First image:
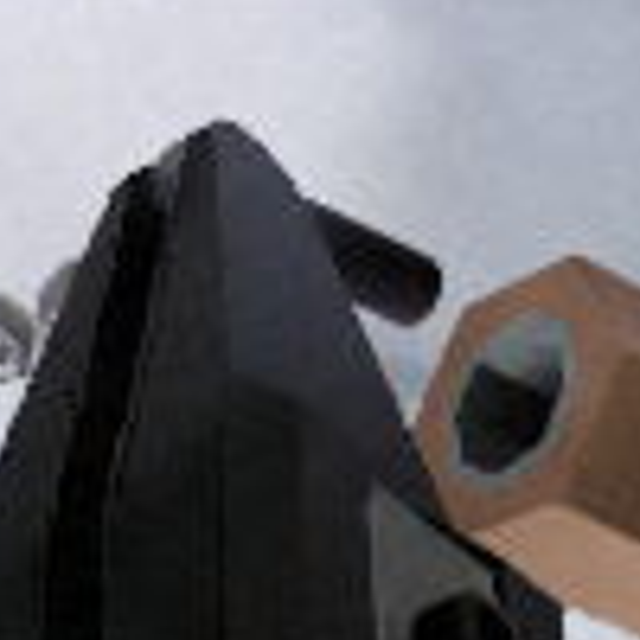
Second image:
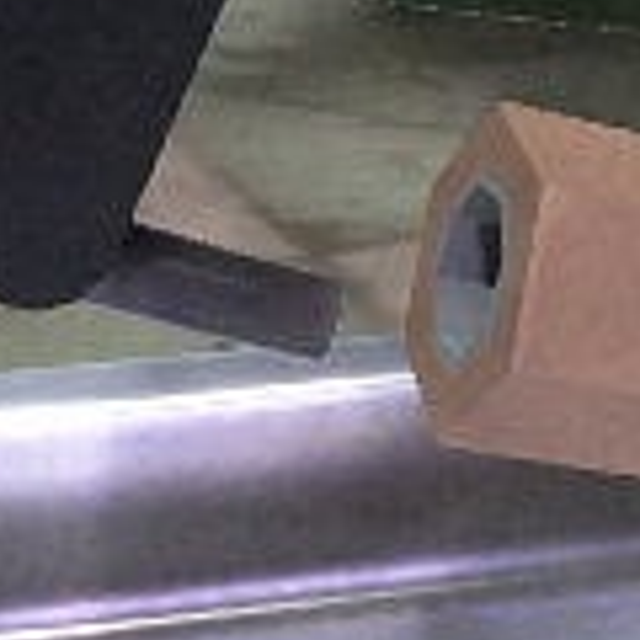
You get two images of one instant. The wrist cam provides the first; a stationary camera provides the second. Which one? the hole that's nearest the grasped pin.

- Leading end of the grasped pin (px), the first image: (418, 293)
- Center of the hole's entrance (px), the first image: (508, 400)
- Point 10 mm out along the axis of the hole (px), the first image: (383, 339)
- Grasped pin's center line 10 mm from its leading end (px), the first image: (297, 235)
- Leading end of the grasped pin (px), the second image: (328, 322)
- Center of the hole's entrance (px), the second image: (467, 268)
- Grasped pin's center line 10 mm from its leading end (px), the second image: (160, 277)
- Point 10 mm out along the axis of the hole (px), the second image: (304, 236)
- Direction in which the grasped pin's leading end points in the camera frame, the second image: [0.90, 0.32, 0.31]
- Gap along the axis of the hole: 0.71 cm
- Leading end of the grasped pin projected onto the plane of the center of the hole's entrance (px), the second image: (442, 343)
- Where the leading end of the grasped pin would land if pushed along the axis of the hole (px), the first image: (504, 336)
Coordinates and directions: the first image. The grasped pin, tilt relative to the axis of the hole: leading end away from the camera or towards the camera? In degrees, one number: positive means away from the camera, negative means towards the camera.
+4
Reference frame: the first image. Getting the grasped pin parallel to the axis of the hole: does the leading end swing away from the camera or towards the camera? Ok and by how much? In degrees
4° towards
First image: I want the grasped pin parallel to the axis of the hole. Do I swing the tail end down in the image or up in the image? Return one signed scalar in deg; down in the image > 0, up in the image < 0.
-1
